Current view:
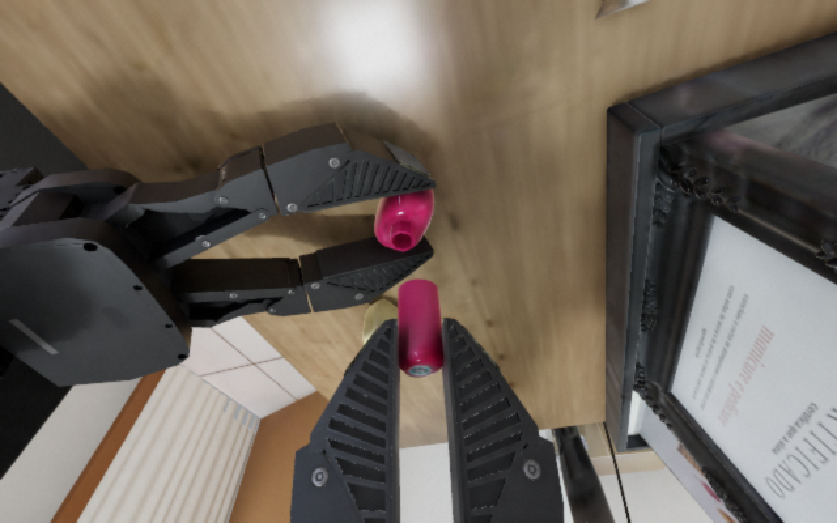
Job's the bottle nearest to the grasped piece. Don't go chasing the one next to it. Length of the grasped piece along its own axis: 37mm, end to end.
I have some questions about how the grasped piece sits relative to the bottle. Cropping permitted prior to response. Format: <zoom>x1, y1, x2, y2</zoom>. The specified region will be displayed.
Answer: <zoom>320, 170, 520, 370</zoom>
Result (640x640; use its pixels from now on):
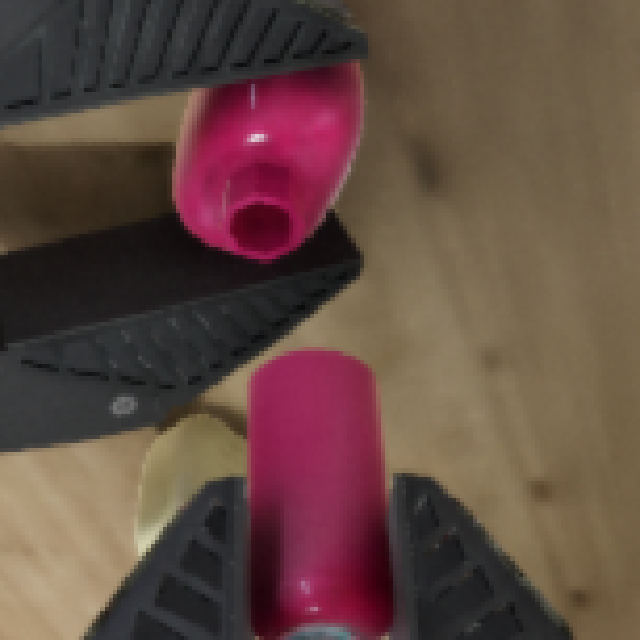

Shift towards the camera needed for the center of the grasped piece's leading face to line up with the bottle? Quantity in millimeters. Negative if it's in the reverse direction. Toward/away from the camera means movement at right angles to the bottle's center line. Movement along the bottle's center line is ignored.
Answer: +1

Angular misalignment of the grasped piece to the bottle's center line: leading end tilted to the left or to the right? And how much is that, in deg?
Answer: Left, 1.6 degrees

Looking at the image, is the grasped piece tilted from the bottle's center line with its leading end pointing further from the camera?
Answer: No

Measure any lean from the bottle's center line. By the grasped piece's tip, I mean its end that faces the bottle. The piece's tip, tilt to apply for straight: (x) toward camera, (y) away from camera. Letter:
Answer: y

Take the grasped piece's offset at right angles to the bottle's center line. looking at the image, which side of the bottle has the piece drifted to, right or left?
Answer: right

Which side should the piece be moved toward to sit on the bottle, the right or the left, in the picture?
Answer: left
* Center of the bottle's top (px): x=261, y=228
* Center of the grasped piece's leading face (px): x=312, y=387
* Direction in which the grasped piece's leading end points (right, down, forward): [-0.04, -0.75, 0.66]
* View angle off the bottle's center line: 38.6 degrees
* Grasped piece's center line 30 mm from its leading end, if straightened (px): x=315, y=574
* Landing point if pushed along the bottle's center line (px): x=310, y=235
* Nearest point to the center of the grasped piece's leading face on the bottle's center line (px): x=255, y=380
